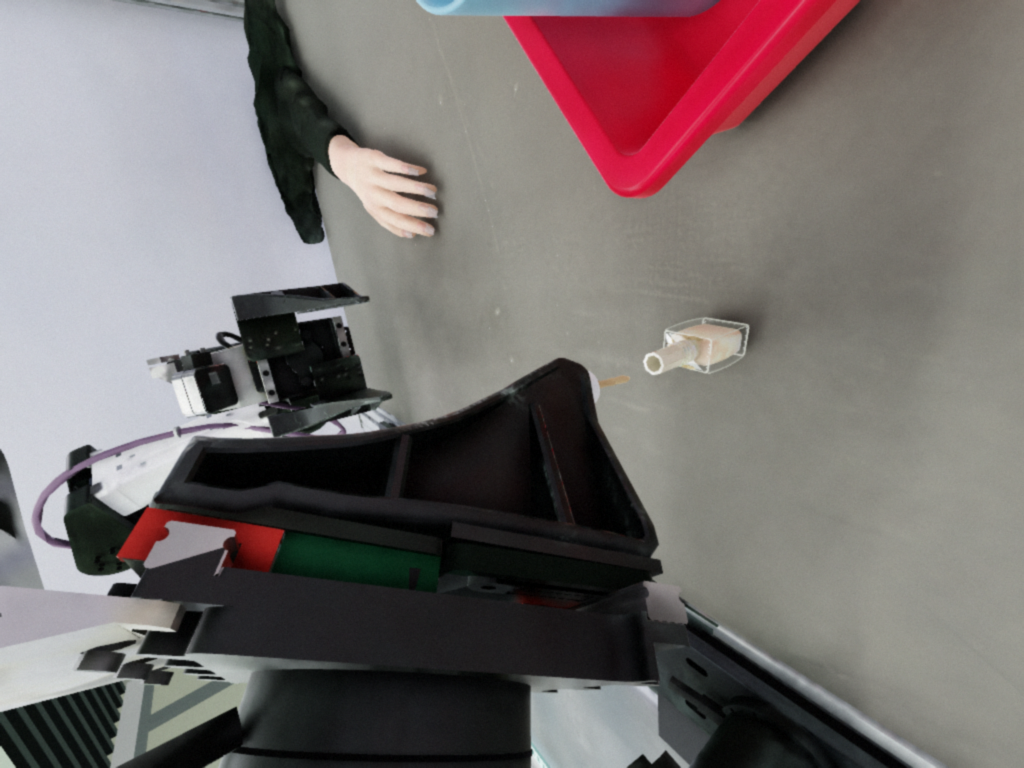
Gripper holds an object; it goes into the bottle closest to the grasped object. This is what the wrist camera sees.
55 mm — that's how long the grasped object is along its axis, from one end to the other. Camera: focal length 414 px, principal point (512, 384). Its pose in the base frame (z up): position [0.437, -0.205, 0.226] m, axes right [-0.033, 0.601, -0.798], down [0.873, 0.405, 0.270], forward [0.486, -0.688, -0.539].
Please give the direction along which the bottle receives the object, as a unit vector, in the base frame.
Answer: [0.00, 0.00, -1.00]
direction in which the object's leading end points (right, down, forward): [0.80, -0.16, 0.58]
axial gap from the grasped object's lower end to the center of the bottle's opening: 18.4 mm
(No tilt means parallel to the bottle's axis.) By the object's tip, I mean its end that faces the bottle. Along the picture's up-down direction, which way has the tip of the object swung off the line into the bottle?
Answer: Downward
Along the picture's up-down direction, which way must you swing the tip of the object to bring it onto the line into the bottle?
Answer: Upward
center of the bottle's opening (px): (653, 363)
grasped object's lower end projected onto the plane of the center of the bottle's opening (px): (653, 367)
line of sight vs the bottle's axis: 39°
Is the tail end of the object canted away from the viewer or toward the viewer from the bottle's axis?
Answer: toward
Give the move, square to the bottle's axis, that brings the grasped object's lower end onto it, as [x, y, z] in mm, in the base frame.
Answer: [-2.0, -0.3, 0.0]
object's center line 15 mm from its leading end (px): (605, 383)
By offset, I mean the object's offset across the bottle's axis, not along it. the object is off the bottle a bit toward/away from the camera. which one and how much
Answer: away, 1.1 mm
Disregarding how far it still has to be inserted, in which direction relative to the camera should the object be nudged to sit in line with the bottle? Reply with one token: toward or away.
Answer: toward
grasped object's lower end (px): (628, 377)
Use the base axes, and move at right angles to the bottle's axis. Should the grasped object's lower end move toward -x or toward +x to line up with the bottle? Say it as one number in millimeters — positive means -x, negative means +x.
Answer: 2.0
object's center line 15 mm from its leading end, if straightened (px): (605, 387)
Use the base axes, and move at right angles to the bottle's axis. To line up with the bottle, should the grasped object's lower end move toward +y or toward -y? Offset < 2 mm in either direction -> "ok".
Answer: ok
